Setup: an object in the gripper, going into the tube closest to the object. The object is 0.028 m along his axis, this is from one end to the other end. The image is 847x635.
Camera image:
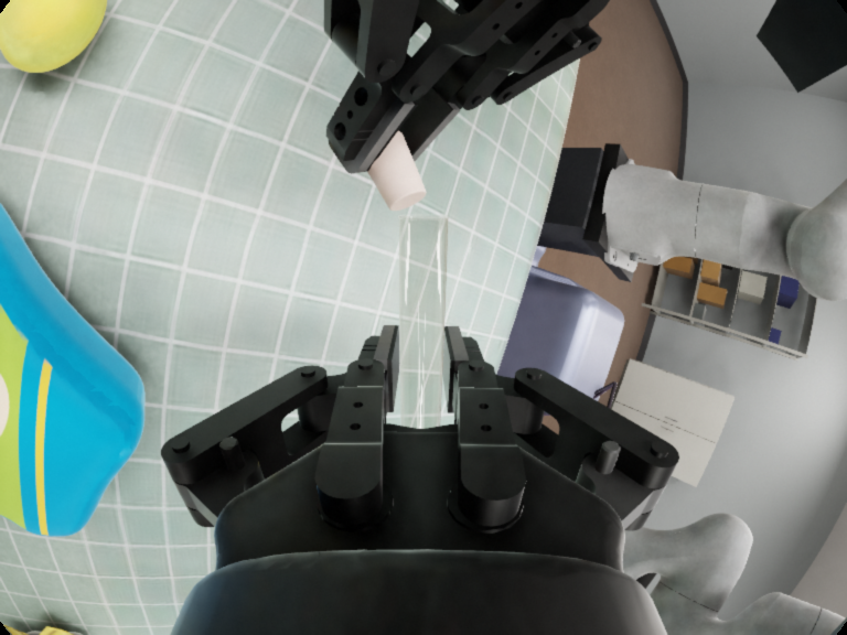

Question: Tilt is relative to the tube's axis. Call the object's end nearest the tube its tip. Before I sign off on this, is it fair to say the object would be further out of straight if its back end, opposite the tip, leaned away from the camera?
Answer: Yes

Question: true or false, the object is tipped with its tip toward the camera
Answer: true

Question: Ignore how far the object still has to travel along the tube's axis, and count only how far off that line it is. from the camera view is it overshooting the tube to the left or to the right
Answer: to the left

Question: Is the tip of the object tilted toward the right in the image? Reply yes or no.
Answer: yes
